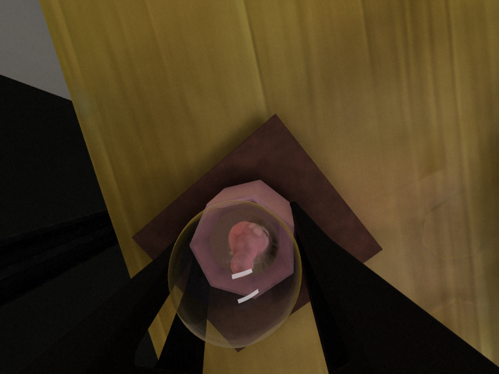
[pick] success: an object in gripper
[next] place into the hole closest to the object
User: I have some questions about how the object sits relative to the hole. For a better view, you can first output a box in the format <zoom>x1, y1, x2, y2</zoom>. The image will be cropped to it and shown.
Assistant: <zoom>140, 120, 380, 360</zoom>
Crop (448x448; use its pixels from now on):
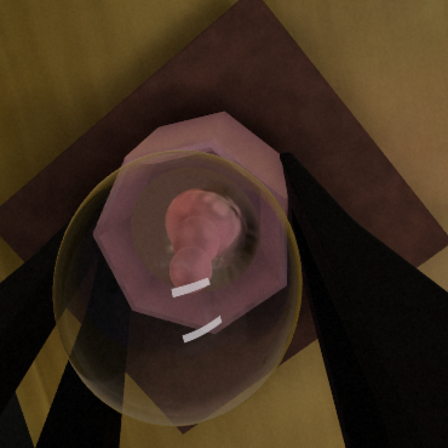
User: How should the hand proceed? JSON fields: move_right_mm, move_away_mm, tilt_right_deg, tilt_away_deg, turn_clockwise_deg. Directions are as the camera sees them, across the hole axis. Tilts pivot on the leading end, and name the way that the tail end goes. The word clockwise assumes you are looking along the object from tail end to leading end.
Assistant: {"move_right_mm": -0.8, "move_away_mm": 2.4, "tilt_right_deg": 5, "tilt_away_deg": 0, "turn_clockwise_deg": 0}
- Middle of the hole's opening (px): (205, 191)
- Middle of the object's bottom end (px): (208, 186)
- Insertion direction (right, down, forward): [0.03, -0.11, 0.99]
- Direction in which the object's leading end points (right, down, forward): [0.12, -0.11, 0.99]
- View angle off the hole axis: 18°
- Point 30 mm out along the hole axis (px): (203, 233)
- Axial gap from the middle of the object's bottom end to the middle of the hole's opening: 2.4 mm
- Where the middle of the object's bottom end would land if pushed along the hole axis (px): (208, 184)
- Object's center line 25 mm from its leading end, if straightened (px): (207, 219)
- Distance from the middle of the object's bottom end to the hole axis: 2.5 mm
